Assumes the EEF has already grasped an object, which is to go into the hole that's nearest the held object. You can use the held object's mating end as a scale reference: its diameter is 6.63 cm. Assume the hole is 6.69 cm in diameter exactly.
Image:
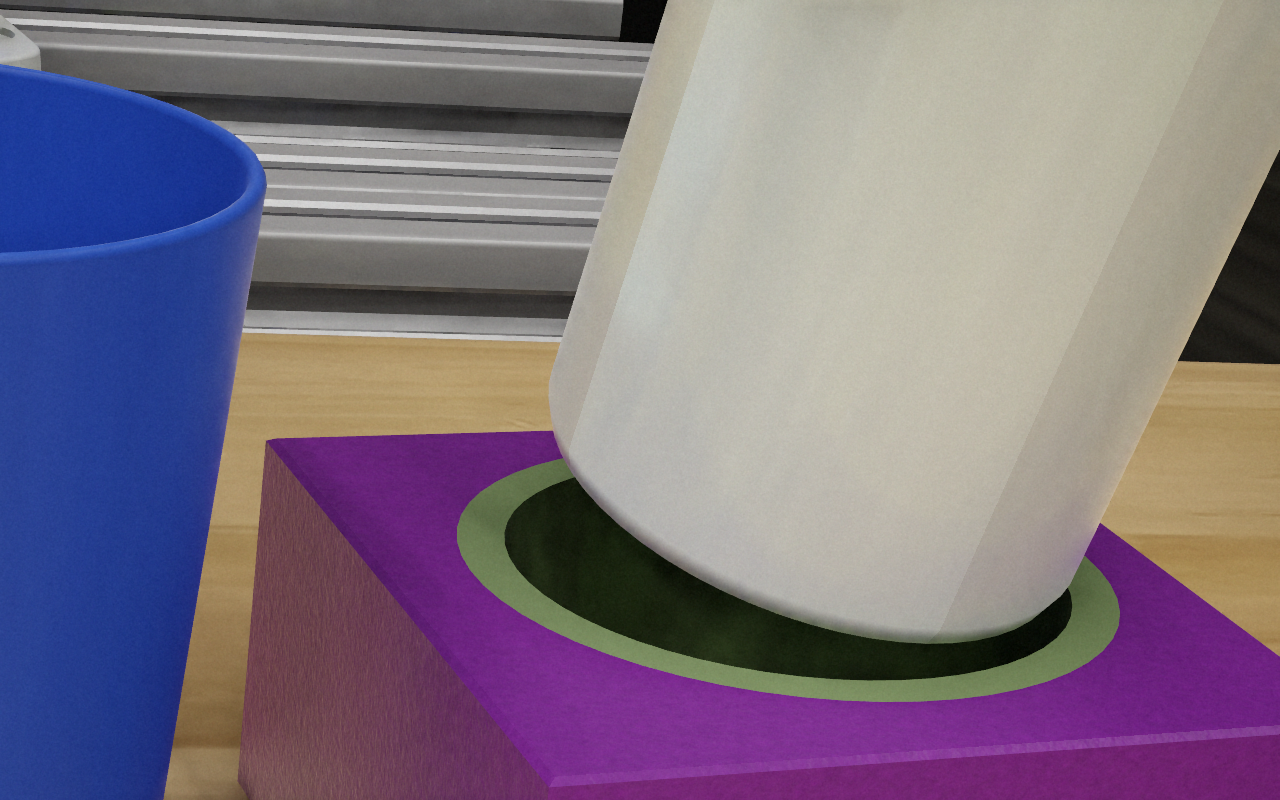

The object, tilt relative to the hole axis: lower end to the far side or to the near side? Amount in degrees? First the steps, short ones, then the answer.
If it were straight, the object would be seen about 70° from end-on
It's seen about 62° from end-on
Its tail end leans 70 - 62 = 8° to the near side, so its lower end points to the far side
Answer: far side, 8°

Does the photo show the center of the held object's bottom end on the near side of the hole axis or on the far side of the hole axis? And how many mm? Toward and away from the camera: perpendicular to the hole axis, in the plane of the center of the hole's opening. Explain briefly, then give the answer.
Lower end at (804, 490), hole at (788, 563)
Gap along the axis ≈ 9.0 mm
Pushed straight in, it lands at (794, 562)
Its miss has a component of 1.6 px to the far side
Scale that way ≈ 3.04 px/mm
Offset = 1.6 / 3.04 = 0.5 mm
Answer: far side, 0.5 mm
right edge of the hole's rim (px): (1072, 602)
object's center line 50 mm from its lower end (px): (952, 117)
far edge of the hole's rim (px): (801, 469)
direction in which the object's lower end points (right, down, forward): [-0.30, 0.84, 0.46]
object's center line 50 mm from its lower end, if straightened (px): (861, 74)
